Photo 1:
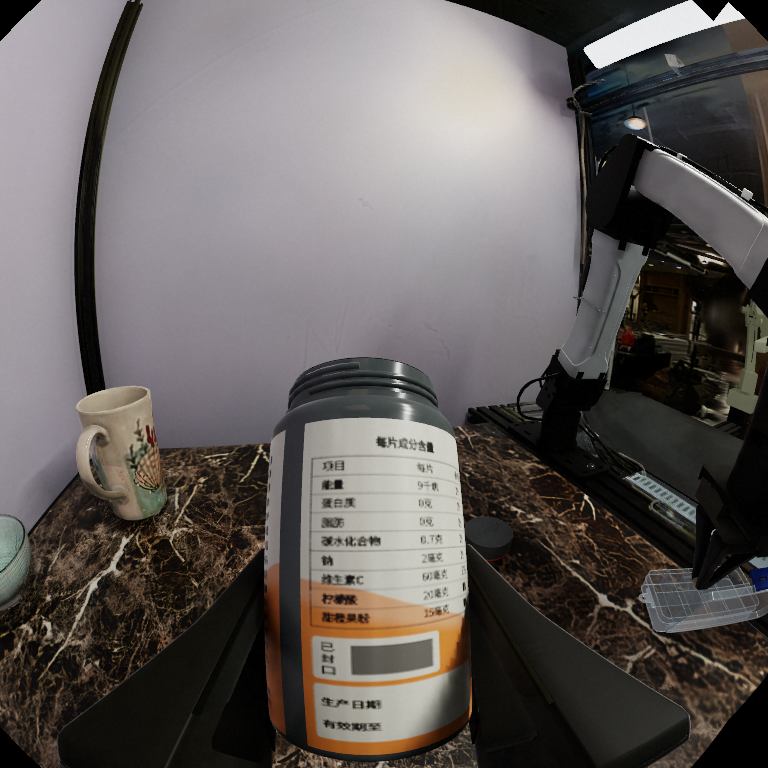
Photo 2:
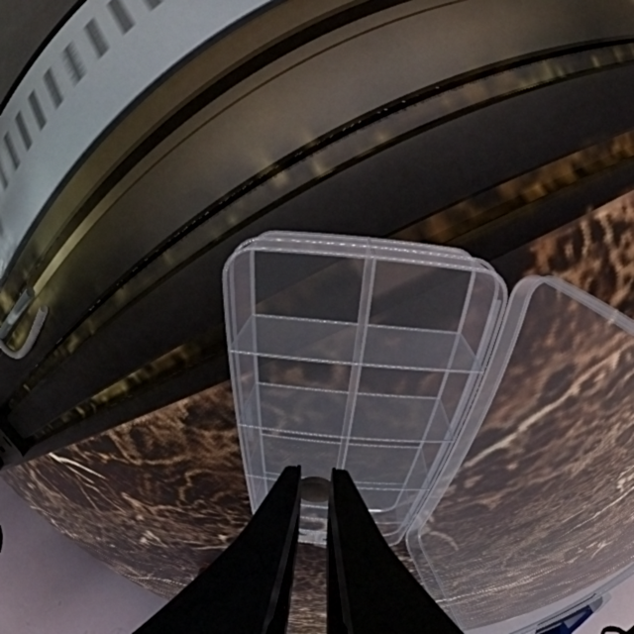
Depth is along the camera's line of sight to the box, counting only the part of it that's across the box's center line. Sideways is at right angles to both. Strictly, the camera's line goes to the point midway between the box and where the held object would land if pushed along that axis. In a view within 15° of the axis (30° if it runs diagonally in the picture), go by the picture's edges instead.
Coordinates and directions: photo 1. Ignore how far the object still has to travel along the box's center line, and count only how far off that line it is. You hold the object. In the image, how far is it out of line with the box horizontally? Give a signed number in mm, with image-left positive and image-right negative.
+1.7 mm

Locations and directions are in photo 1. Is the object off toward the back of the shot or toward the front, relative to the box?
Toward the front
